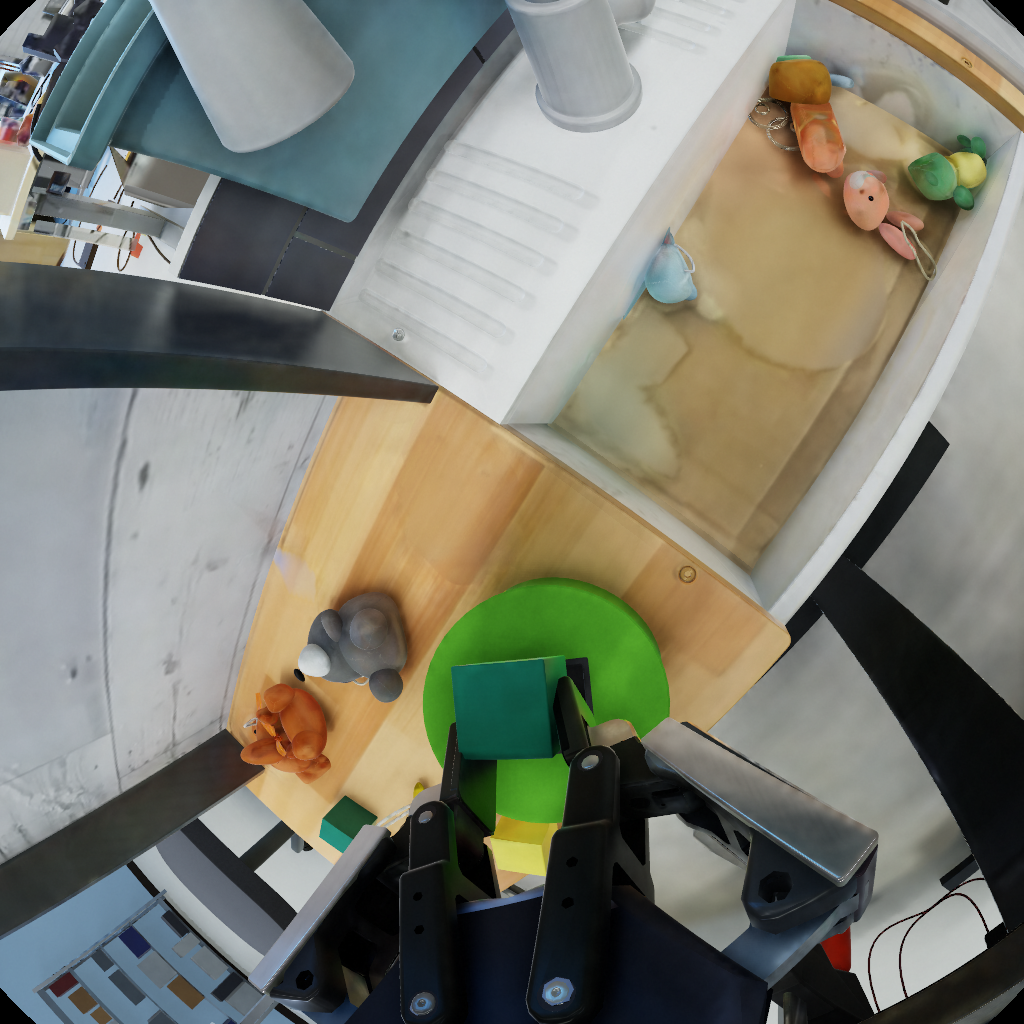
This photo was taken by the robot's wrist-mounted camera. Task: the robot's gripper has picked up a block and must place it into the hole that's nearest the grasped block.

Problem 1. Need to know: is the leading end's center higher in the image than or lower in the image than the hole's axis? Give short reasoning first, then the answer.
Leading end at (528, 700), hole at (544, 709)
Gap along the axis ≈ 7.1 mm
Pushed straight in, it lands at (530, 697)
Its miss has a component of 11.6 px up in the image
Scale that way ≈ 2.69 px/mm
Offset = 11.6 / 2.69 = 4.3 mm
Answer: higher
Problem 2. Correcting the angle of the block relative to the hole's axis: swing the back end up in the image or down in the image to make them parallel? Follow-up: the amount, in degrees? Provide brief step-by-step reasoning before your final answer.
Leading end at (528, 700)
20 mm back along its center line: (509, 708)
If it were straight, that would be at (522, 709)
The difference has a component of 0.8 px up in the image
At about 3.16 px/mm, that's 0.8 / 3.16 = 0.3 mm
Its back end leans asin(0.3 / 20) = 1° that way, so its leading end points down in the image
Answer: down, 1°
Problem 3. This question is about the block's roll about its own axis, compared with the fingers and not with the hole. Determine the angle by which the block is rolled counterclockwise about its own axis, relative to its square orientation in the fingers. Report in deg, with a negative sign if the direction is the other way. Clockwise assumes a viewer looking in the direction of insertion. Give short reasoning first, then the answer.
Across its leading end, its midline runs from (524, 659) to (532, 740)
Square in the fingers, that would run from (512, 662) to (544, 738)
So it's rolled about 18° clockwise
Answer: -18
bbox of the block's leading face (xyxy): [485, 654, 573, 741]
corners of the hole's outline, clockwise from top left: (498, 671), (582, 663), (590, 744), (506, 751)
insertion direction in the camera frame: [0.13, 0.24, 0.96]
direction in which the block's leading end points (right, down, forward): [0.32, 0.24, 0.92]
